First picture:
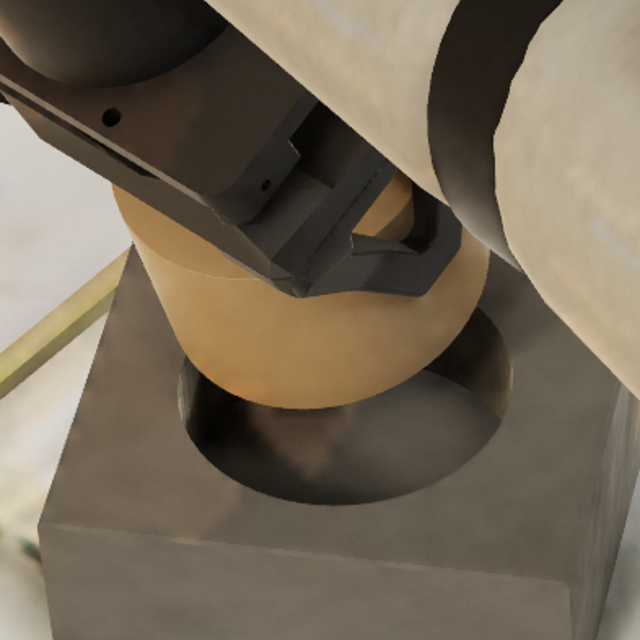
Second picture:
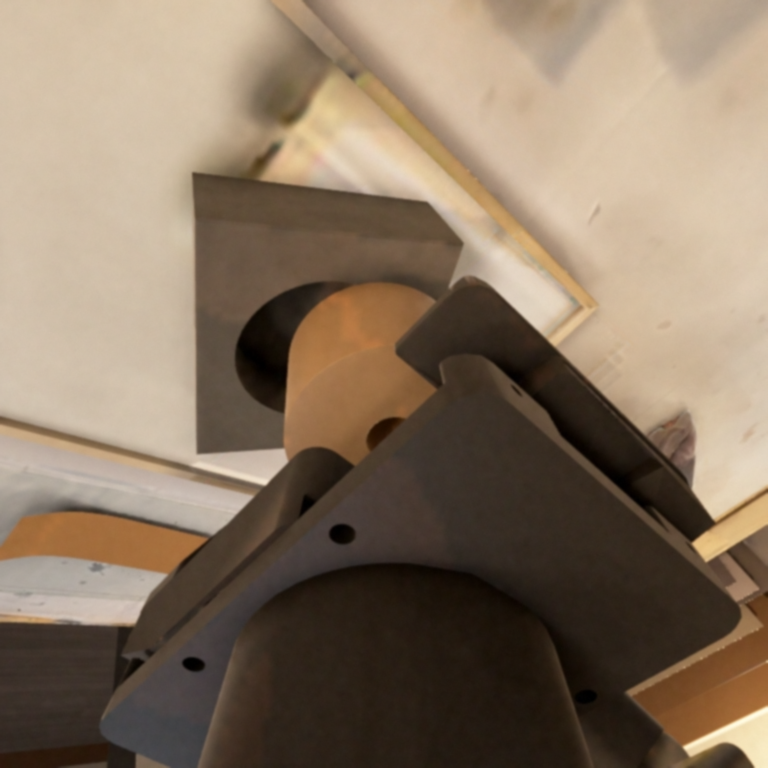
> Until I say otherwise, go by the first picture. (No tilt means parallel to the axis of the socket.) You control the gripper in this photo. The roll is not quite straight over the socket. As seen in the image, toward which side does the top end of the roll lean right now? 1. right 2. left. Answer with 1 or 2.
2
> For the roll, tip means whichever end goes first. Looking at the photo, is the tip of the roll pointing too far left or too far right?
It's pointing too far right.
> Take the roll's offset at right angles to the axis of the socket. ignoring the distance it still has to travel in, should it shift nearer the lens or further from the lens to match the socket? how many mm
nearer the lens, 19.3 mm
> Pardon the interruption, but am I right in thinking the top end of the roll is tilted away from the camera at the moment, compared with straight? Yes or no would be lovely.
No
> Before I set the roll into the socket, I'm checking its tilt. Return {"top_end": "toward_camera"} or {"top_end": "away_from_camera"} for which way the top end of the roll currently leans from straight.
{"top_end": "toward_camera"}
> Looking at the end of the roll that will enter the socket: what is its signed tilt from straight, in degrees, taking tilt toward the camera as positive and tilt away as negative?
-9°
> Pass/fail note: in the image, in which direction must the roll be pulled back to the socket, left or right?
Right
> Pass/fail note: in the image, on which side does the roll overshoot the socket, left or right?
Left
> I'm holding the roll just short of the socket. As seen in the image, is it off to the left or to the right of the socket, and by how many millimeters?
To the left, 1.2 mm
